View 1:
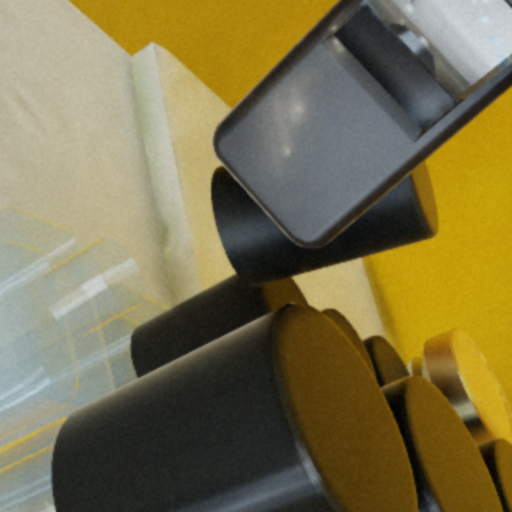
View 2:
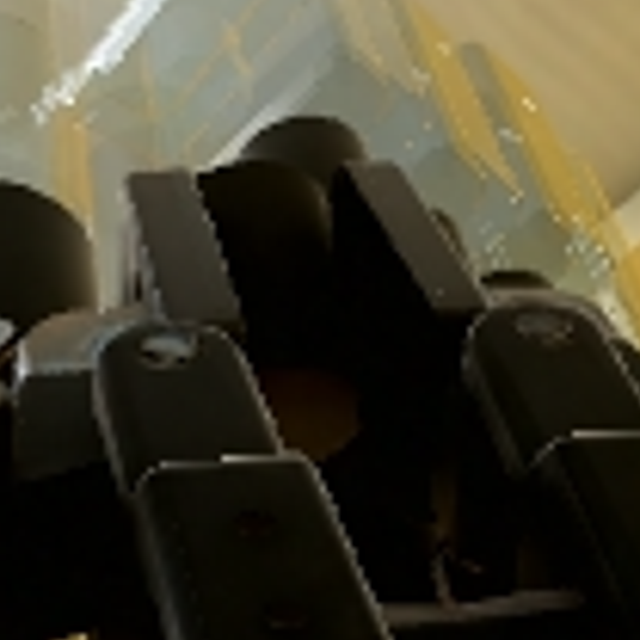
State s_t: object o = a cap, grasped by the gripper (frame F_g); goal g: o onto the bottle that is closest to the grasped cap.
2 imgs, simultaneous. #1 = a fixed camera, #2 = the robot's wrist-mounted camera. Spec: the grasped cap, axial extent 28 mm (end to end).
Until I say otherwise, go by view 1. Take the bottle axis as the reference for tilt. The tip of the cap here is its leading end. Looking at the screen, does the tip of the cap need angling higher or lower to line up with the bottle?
Lower
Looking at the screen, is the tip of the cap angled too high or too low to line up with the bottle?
Too high
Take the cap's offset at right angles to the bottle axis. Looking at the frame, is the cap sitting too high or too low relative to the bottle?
Too low
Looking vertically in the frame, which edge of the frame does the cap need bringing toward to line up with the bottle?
The top edge
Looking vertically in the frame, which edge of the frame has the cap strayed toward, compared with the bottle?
The bottom edge
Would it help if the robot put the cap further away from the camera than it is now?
No
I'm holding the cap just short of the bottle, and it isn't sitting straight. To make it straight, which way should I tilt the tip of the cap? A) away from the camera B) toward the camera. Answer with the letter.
A
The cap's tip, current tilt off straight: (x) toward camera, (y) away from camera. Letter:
x
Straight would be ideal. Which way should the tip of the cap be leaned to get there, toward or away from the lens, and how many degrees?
Away from the lens, 2°
